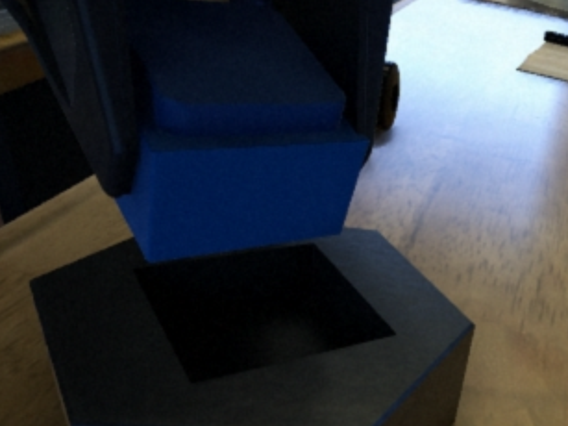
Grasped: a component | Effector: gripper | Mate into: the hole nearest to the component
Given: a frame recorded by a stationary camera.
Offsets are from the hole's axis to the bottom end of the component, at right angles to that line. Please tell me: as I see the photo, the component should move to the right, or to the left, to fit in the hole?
To the right
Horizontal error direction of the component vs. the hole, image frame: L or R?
L
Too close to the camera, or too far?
Too far.
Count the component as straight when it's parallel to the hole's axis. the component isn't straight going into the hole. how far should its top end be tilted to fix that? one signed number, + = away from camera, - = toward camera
+14°
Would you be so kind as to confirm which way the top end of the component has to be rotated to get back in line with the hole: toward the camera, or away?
Away
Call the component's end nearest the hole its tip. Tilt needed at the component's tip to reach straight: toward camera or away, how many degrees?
Toward, 14°
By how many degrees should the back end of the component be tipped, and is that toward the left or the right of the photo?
8°, toward the left.
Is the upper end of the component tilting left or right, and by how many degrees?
Right, 8 degrees
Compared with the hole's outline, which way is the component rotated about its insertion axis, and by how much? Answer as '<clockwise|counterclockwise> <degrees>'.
counterclockwise 5
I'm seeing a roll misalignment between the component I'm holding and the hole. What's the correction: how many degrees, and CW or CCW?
5° CW
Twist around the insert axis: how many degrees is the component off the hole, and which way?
5°, counterclockwise
